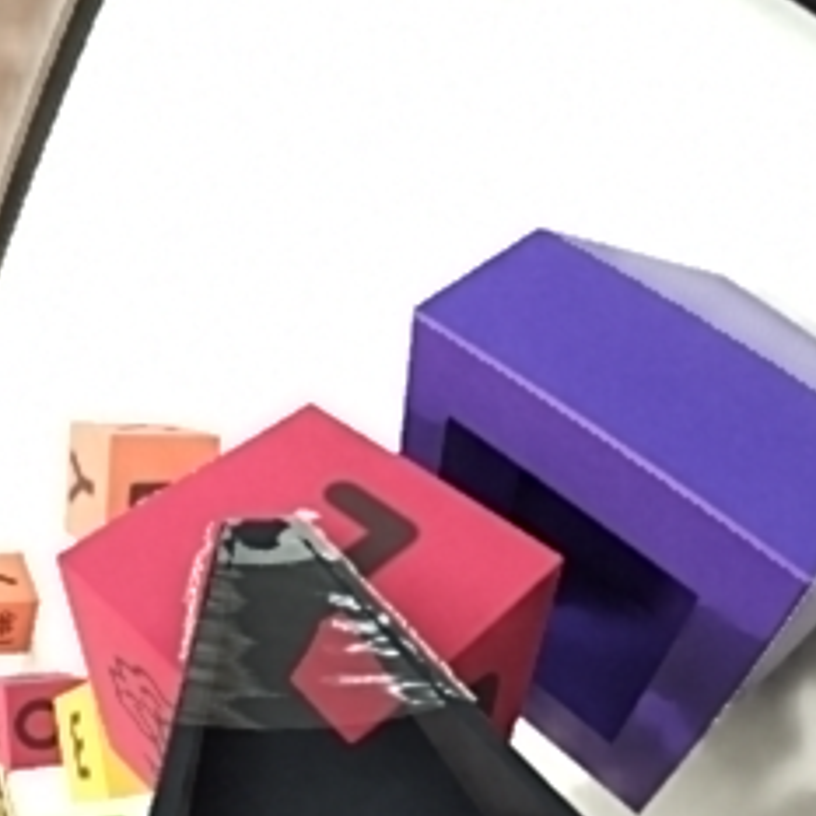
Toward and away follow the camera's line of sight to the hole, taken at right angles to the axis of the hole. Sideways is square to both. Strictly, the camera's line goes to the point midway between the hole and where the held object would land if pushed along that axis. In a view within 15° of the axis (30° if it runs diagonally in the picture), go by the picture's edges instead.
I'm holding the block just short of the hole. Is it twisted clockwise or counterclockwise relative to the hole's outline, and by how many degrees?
Counterclockwise, 5.7 degrees.

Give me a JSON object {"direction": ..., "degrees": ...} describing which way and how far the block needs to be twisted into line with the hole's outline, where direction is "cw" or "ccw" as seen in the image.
{"direction": "cw", "degrees": 5.7}

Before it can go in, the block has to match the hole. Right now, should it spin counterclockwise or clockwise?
clockwise

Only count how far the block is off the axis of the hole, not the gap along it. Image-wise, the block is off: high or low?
High

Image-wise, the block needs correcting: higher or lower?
Lower

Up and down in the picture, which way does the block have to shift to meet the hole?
Down

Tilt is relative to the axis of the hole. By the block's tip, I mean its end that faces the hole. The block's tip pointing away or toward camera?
away
